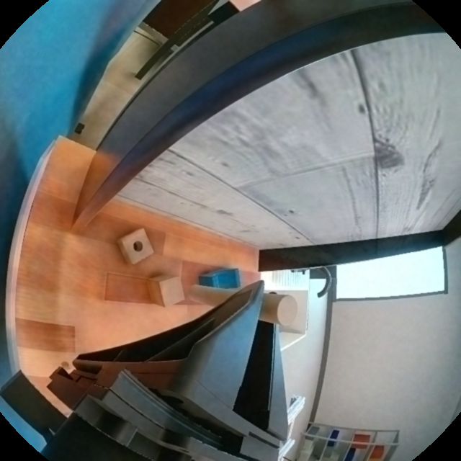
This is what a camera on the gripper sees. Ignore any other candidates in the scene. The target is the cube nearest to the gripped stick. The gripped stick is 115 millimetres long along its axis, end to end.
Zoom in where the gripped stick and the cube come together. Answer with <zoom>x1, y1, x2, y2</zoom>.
<zoom>130, 220, 250, 340</zoom>
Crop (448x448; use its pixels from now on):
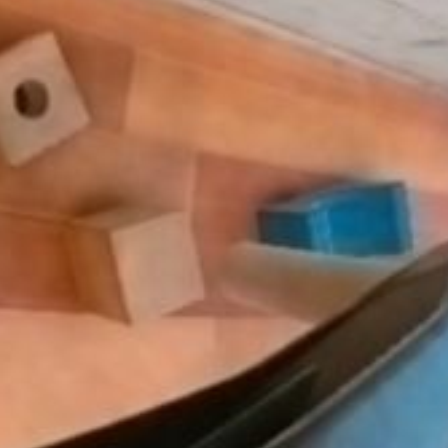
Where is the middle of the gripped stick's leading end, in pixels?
(244, 271)
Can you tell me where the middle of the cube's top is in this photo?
(159, 266)
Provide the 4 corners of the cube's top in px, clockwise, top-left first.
(109, 230), (188, 206), (206, 297), (131, 328)
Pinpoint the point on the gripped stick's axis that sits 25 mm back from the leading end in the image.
(287, 280)
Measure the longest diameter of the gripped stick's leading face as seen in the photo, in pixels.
59
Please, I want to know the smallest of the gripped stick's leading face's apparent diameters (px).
55
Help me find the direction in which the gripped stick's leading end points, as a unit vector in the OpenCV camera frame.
[-0.54, 0.20, 0.82]
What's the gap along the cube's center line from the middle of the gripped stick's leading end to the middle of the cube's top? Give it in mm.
37.5 mm
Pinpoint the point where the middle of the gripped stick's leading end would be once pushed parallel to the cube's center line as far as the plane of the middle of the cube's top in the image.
(161, 257)
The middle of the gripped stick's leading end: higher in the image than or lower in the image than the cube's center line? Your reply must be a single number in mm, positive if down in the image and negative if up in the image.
-2.6
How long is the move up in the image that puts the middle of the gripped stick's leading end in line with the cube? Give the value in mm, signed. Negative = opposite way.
-2.6
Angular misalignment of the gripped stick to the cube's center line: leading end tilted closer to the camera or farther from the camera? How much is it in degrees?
18 degrees farther
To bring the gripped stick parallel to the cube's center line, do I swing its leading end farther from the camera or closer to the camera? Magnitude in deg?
18 degrees closer
